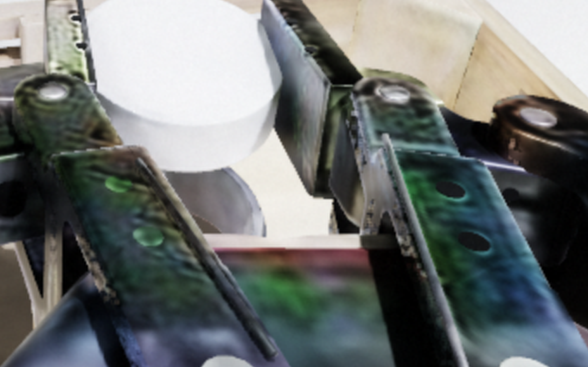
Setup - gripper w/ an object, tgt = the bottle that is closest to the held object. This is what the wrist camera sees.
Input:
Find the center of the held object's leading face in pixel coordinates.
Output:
[171, 95]

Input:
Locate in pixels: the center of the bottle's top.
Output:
[172, 207]

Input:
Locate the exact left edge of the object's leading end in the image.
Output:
[71, 79]

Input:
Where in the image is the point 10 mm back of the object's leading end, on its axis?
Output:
[176, 55]

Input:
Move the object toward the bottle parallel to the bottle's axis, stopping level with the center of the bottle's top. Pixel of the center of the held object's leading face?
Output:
[164, 164]

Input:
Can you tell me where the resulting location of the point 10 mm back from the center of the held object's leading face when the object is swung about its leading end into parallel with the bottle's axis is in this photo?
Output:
[175, 55]

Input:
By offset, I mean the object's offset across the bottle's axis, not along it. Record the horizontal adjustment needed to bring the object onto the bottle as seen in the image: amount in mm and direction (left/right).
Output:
2 mm right

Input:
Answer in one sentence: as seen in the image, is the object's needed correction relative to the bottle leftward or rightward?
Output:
Its needed correction is rightward.

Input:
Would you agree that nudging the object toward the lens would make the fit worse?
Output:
No

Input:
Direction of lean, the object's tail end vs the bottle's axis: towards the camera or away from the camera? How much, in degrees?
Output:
0°

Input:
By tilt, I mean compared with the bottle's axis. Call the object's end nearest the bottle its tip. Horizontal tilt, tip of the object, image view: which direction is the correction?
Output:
Right

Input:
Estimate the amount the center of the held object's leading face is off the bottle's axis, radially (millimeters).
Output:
11
